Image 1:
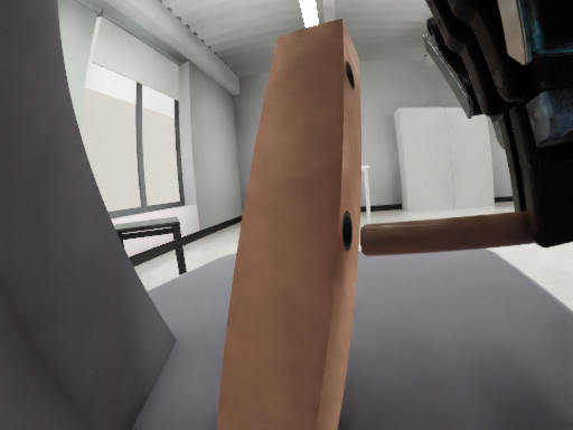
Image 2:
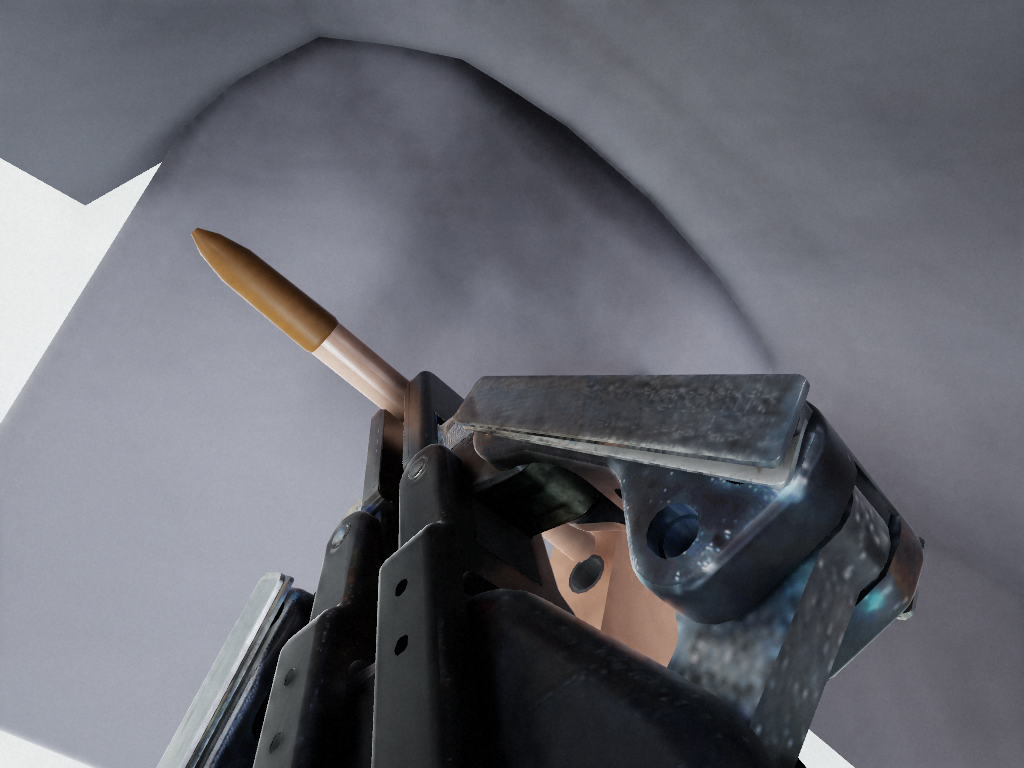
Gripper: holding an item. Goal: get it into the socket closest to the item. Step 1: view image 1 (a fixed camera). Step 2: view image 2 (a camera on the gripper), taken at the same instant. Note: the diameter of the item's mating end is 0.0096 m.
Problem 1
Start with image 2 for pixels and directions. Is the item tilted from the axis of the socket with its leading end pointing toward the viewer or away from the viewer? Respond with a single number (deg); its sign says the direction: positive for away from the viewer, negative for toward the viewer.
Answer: 1

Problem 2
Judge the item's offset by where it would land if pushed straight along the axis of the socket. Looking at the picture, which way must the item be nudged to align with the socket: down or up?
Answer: Down

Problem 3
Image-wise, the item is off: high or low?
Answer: High

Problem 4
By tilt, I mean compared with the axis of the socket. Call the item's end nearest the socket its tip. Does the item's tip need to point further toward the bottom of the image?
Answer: Yes
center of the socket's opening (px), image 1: [347, 231]
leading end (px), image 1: [362, 240]
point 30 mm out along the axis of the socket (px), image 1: [443, 229]
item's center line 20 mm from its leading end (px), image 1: [429, 236]
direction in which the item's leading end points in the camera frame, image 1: [-0.90, 0.08, 0.42]
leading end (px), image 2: [585, 548]
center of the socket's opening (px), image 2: [586, 573]
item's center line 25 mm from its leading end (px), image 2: [526, 500]
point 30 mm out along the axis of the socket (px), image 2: [519, 511]
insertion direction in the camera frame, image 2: [0.65, 0.68, 0.34]
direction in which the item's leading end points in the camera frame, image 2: [0.69, 0.63, 0.36]
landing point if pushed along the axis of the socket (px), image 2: [597, 560]
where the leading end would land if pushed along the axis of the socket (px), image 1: [344, 240]

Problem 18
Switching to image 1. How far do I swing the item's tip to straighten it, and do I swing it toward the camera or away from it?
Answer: 3°, away from the camera

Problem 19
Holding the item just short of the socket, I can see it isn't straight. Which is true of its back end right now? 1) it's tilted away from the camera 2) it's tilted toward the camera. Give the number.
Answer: 1
